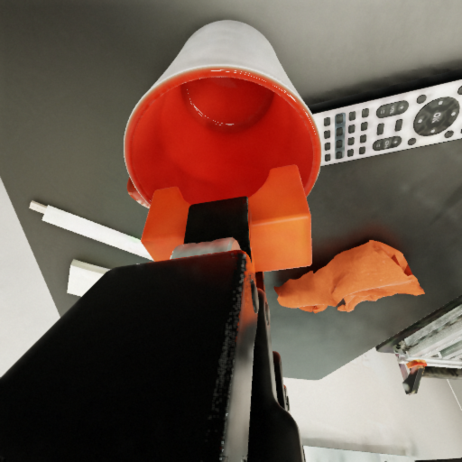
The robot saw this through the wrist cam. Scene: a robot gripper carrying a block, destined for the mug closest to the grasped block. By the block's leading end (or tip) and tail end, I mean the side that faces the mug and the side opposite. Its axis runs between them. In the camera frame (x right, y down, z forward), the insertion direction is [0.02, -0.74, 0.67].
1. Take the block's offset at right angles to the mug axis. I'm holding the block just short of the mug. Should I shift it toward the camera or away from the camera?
I should shift it toward the camera.
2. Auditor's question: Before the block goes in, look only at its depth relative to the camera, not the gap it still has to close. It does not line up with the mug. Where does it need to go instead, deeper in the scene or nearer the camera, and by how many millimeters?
Nearer the camera, 5.9 mm
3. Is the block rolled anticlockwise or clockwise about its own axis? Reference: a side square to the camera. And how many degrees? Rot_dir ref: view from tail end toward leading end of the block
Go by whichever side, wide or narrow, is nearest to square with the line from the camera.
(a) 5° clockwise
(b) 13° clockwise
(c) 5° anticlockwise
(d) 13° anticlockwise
d
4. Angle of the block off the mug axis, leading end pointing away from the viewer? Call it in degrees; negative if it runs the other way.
0
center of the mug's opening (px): (222, 172)
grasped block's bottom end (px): (230, 202)
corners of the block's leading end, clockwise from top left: (153, 189), (296, 162), (300, 214), (177, 233)
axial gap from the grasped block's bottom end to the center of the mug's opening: 14.3 mm
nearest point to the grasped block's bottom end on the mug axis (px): (221, 192)
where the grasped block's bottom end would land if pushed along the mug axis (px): (230, 182)
